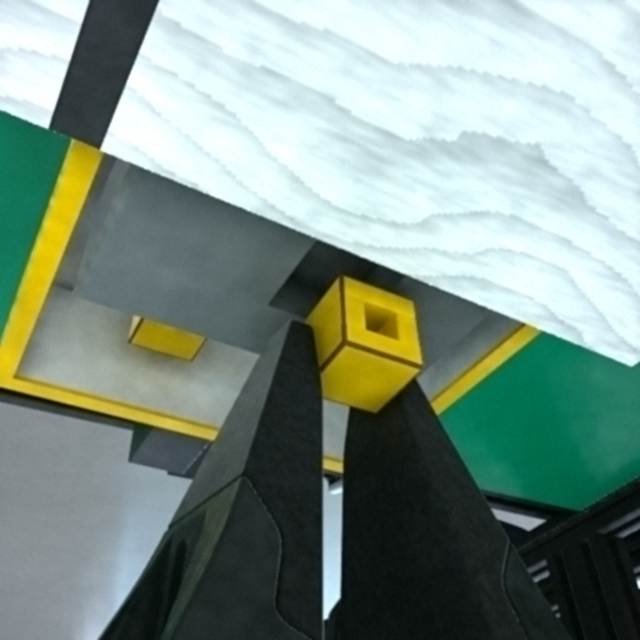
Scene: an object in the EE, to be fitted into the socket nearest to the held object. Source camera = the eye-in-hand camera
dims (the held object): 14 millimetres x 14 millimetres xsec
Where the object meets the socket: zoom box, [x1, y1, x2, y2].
[170, 150, 530, 510]
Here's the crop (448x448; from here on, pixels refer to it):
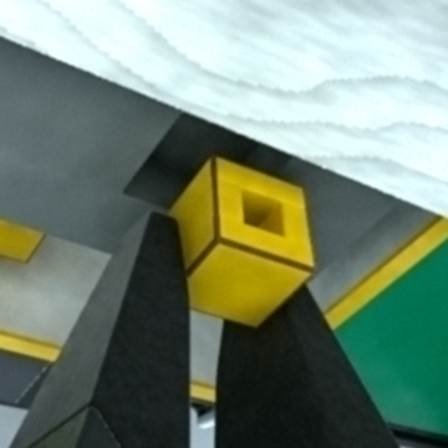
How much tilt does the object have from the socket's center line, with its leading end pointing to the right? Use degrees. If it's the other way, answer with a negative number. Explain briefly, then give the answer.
Leading end at x=232, y=202
10 mm back along its center line: x=236, y=261
If it were straight, that would be at x=238, y=262
The difference has a component of 1.7 px to the left
At about 7.98 px/mm, that's 1.7 / 7.98 = 0.2 mm
Its rear end leans asin(0.2 / 10) = 1° that way, so its leading end points to the right
Answer: 1
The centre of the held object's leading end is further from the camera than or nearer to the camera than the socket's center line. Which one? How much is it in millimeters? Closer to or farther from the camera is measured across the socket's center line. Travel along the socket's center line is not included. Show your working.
Leading end at x=232, y=202, socket at x=205, y=175
Gap along the axis ≈ 3.8 mm
Pushed straight in, it lands at x=230, y=181
Its miss has a component of 8.9 px further from the camera
Scale that way ≈ 5.04 px/mm
Offset = 8.9 / 5.04 = 1.8 mm
Answer: Further, 1.8 mm
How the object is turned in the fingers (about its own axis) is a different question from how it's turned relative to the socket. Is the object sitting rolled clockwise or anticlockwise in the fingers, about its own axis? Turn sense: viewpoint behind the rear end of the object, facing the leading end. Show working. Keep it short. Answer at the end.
Across its leading end, its midline runs from x=186, y=186 to x=277, y=218
Square in the fingers, that would run from x=186, y=185 to x=276, y=218
So it's rolled about 2° anticlockwise
Answer: Anticlockwise
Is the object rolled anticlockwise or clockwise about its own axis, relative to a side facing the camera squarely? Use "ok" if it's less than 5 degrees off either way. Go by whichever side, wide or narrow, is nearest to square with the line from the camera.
Clockwise
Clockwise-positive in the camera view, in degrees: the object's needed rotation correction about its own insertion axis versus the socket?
2°
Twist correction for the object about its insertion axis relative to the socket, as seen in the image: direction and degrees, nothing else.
clockwise 2°
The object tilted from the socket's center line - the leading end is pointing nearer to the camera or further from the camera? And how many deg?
0 degrees
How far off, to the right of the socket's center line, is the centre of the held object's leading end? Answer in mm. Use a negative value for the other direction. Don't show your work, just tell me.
3.3
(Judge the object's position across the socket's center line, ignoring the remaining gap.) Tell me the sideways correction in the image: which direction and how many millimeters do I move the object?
Left, 3.3 mm
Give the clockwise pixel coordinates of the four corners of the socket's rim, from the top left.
x=182, y=111, x=293, y=156, x=225, y=229, x=120, y=192
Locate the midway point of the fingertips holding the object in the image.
x=211, y=240
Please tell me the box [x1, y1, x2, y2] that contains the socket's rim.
[120, 111, 293, 229]
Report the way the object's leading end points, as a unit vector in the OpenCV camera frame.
[-0.02, -0.75, 0.66]
